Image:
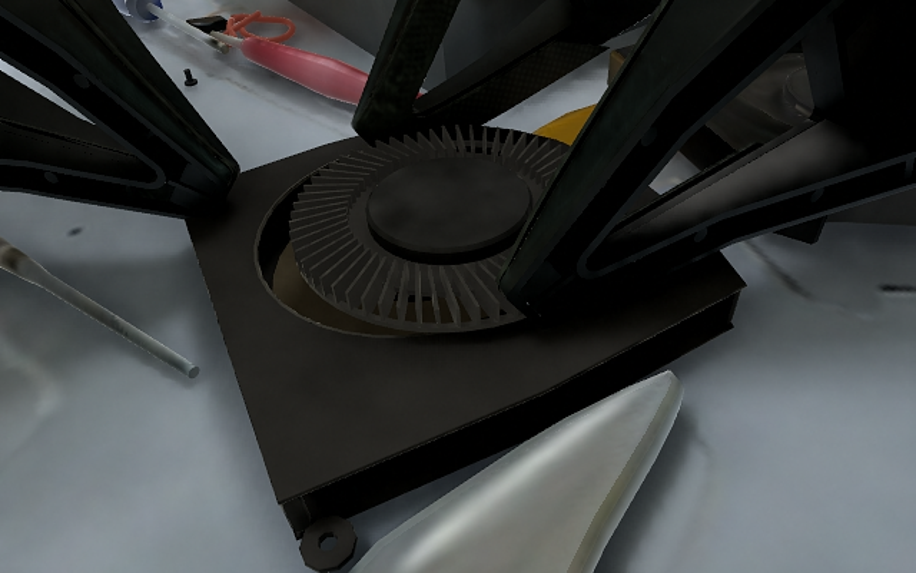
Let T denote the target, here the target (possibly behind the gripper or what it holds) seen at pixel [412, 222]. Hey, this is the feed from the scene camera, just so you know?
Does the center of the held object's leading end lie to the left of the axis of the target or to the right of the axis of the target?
Right
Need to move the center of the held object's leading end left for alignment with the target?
Yes
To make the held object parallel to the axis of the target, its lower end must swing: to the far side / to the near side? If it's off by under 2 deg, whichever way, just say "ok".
ok
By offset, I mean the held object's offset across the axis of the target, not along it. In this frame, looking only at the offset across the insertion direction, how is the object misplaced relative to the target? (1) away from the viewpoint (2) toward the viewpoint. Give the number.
2
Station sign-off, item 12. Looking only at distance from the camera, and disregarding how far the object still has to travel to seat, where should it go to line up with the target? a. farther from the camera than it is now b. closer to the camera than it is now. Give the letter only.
a
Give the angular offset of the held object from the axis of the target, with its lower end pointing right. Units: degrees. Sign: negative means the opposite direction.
-1
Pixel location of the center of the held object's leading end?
(450, 221)
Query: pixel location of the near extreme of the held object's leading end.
(467, 331)
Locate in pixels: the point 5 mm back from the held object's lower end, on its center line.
(448, 199)
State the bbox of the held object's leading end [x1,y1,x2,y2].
[293, 144, 608, 332]
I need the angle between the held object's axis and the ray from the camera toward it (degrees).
54 deg
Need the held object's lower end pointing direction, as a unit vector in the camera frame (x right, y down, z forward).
[0.05, 0.75, 0.66]
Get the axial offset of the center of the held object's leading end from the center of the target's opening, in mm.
2 mm
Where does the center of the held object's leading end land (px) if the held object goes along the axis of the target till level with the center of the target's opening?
(451, 230)
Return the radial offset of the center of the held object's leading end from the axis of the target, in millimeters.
8 mm
